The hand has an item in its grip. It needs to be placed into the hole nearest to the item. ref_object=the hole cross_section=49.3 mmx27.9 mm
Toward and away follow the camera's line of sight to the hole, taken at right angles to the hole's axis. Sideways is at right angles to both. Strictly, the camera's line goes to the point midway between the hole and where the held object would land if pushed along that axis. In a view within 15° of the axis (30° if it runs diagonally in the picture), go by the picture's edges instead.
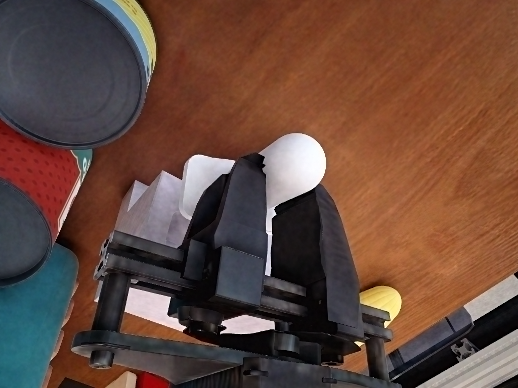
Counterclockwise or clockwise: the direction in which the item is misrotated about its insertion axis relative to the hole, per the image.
counterclockwise
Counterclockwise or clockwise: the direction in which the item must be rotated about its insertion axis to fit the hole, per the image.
clockwise
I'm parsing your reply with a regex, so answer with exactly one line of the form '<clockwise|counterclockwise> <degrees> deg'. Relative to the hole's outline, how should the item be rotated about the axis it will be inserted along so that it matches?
clockwise 13.1 deg
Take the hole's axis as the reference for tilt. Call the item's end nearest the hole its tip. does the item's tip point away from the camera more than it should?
yes
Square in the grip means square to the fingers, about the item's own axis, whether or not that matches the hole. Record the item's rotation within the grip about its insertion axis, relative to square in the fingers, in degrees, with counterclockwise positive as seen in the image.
+8.1°
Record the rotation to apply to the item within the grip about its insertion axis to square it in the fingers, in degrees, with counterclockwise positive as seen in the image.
-8.1°
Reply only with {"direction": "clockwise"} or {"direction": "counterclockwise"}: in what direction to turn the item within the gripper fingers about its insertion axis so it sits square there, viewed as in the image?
{"direction": "clockwise"}
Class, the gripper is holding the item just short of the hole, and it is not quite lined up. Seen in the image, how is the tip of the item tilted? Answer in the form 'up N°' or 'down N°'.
up 7.4°
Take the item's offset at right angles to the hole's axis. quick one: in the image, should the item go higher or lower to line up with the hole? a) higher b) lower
b
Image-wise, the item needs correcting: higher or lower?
Lower
